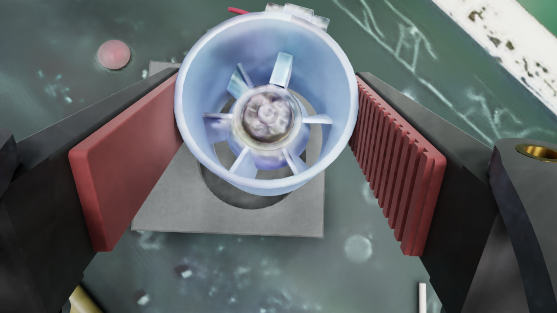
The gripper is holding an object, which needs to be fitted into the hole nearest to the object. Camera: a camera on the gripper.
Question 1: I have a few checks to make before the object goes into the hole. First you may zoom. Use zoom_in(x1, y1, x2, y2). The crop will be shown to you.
zoom_in(150, 20, 410, 280)
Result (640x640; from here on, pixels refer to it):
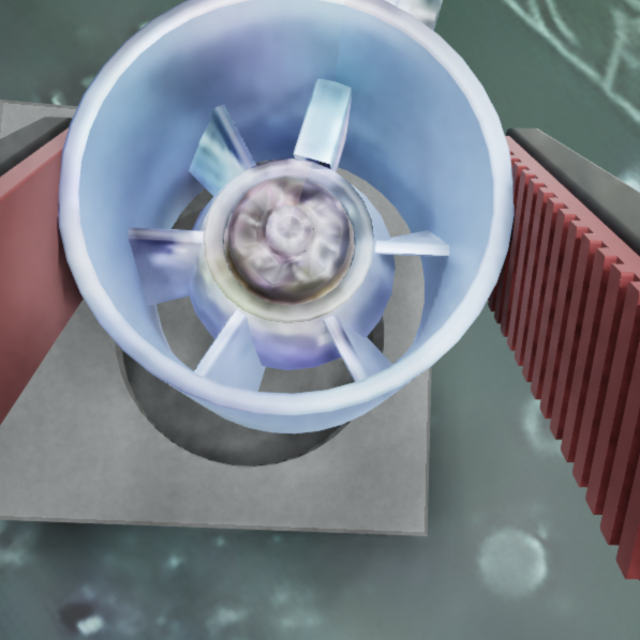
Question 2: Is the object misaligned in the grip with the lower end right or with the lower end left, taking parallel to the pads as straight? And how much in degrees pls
0°
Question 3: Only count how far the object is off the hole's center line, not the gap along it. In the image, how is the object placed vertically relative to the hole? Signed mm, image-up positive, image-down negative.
+3.9 mm
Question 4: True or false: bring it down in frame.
True
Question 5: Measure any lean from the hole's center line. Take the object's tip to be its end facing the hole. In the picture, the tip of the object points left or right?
right
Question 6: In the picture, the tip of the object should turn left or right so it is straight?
left
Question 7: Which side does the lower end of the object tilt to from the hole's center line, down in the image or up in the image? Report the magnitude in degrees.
down, 1°
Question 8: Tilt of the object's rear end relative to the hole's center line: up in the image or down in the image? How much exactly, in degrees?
up, 1°
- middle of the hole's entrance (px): (251, 330)
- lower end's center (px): (290, 286)
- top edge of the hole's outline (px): (253, 200)
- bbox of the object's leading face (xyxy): [143, 148, 436, 433]
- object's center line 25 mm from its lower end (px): (289, 251)
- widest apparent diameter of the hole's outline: 270 px
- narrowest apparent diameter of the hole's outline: 263 px
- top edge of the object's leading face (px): (291, 147)
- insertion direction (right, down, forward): [-0.11, 0.15, 0.98]
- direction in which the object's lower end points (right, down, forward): [-0.02, 0.17, 0.99]
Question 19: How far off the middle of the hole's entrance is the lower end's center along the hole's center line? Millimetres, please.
Hard to tell from nearly end-on: about 22 to 42 mm. A side view would settle it.
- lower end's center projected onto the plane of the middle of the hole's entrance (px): (280, 313)
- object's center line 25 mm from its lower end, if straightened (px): (303, 254)
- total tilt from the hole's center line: 5°
